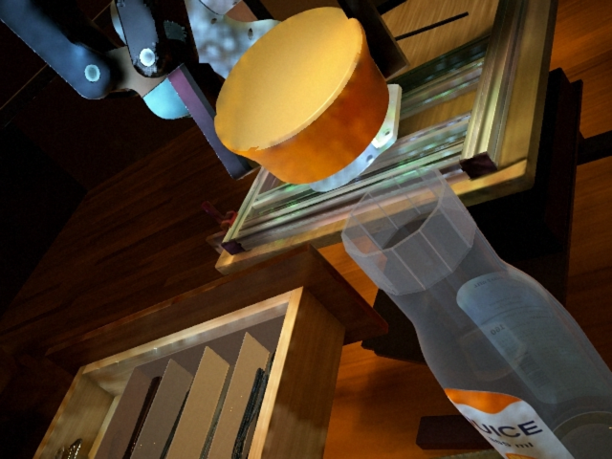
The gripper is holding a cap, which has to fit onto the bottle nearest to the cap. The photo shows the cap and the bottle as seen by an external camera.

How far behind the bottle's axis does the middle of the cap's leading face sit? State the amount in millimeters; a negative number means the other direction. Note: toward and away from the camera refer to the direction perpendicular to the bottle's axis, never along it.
3.4
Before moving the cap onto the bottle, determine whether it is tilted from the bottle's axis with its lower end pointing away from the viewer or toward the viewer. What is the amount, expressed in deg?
15° away
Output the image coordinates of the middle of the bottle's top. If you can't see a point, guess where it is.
[391, 209]
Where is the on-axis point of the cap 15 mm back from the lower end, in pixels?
[298, 93]
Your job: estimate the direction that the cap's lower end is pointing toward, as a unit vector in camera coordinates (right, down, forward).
[0.56, 0.49, 0.67]
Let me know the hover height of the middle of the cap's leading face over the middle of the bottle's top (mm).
37.1
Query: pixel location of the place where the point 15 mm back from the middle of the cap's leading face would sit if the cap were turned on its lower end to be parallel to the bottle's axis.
[296, 87]
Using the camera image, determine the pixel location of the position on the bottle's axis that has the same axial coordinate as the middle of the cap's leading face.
[326, 128]
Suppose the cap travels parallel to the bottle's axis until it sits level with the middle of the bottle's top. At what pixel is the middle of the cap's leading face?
[389, 204]
